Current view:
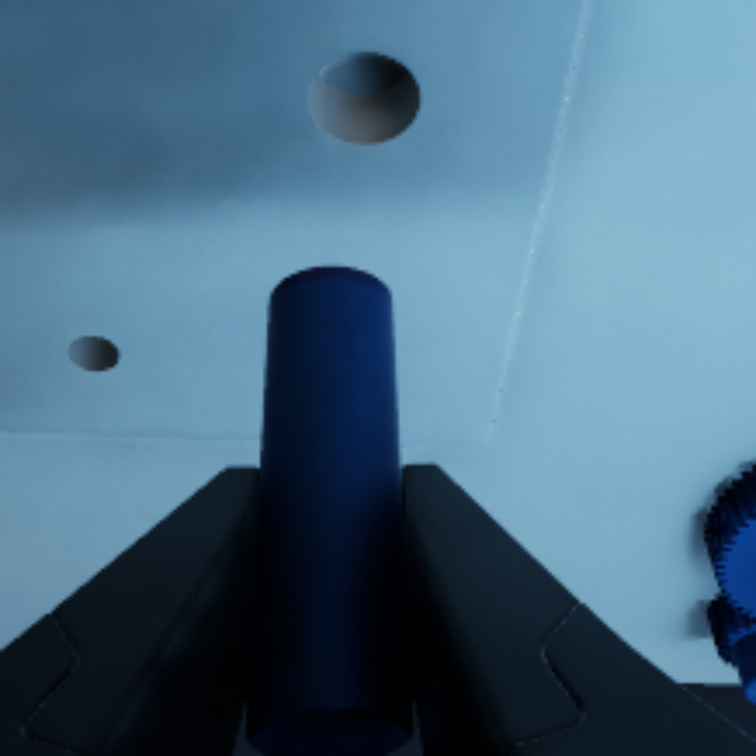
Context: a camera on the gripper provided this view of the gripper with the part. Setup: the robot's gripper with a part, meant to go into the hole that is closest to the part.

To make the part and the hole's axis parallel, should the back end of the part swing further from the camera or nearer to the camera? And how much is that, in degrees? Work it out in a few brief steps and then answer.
Leading end at x=331, y=300
30 mm back along its center line: x=330, y=536
If it were straight, that would be at x=325, y=511
The difference has a component of 29.0 px further from the camera
At about 5.74 px/mm, that's 29.0 / 5.74 = 5.1 mm
Its back end leans asin(5.1 / 30) = 10° that way, so its leading end points nearer to the camera
Final answer: Nearer, 10°

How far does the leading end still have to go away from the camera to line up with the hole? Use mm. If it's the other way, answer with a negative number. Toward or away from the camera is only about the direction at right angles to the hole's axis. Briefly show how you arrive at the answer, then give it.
Leading end at x=331, y=300, hole at x=364, y=100
Gap along the axis ≈ 35.2 mm
Pushed straight in, it lands at x=334, y=135
Its miss has a component of 34.9 px further from the camera
Scale that way ≈ 5.33 px/mm
Offset = 34.9 / 5.33 = 6.5 mm
Final answer: -6.5

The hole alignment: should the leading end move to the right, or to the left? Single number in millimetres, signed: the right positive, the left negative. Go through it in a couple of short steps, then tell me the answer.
Leading end at x=331, y=300, hole at x=364, y=100
Gap along the axis ≈ 35.2 mm
Pushed straight in, it lands at x=334, y=135
Its miss has a component of 29.1 px to the left
Scale that way ≈ 6.55 px/mm
Offset = 29.1 / 6.55 = 4.4 mm
Final answer: +4.4

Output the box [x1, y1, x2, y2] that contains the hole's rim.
[308, 53, 419, 144]

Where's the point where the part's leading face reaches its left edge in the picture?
x=268, y=301

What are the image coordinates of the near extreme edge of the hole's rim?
x=364, y=53

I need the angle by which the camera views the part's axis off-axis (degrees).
55°
